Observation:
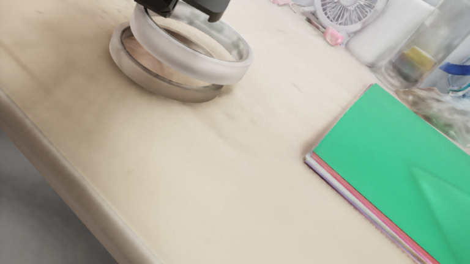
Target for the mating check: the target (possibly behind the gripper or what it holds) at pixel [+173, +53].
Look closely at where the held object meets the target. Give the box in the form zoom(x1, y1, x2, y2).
zoom(70, 0, 330, 260)
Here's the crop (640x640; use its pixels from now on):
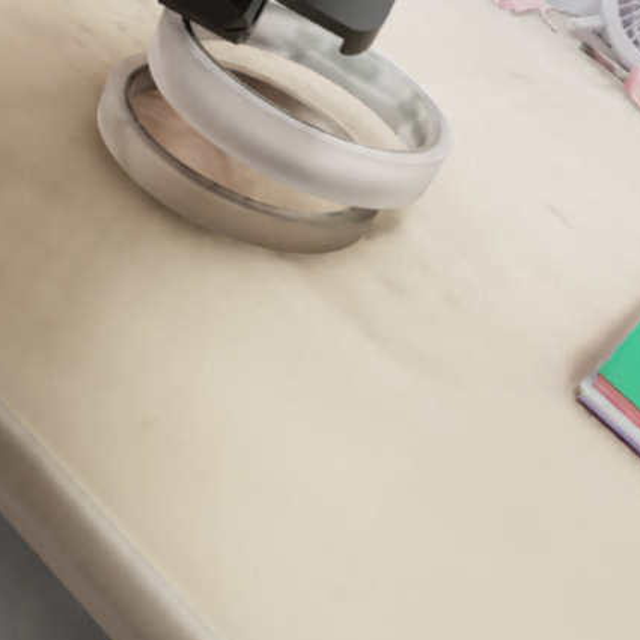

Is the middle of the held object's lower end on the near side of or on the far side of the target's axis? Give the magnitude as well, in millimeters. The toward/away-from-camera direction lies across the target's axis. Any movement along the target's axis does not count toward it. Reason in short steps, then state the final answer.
Lower end at (297, 114), target at (255, 133)
Gap along the axis ≈ 5.8 mm
Pushed straight on, it lands at (290, 129)
Its miss has a component of 18.2 px to the far side
Scale that way ≈ 1.42 px/mm
Offset = 18.2 / 1.42 = 12.8 mm
=> 12.8 mm to the far side

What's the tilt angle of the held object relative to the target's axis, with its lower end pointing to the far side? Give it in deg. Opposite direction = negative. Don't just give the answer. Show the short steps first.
Lower end at (297, 114)
10 mm back along its center line: (310, 86)
If it were straight, that would be at (310, 86)
The difference has a component of 0.1 px to the far side
At about 1.25 px/mm, that's 0.1 / 1.25 = 0.1 mm
Its top leans asin(0.1 / 10) = 1° that way, so its lower end points to the near side
=> -1

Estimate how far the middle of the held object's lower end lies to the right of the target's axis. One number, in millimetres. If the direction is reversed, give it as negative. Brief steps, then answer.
Lower end at (297, 114), target at (255, 133)
Gap along the axis ≈ 5.8 mm
Pushed straight on, it lands at (290, 129)
Its miss has a component of 30.0 px right
Scale that way ≈ 3.36 px/mm
Offset = 30.0 / 3.36 = 8.9 mm
=> +8.9

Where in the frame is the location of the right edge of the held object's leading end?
(428, 181)

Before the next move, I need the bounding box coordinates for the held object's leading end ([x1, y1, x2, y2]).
[147, 29, 428, 209]

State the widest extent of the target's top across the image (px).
304

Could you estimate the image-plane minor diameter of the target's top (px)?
131

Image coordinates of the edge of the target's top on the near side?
(222, 200)

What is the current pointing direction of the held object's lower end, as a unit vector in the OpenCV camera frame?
[-0.47, 0.71, 0.53]

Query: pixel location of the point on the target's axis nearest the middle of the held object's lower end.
(262, 116)
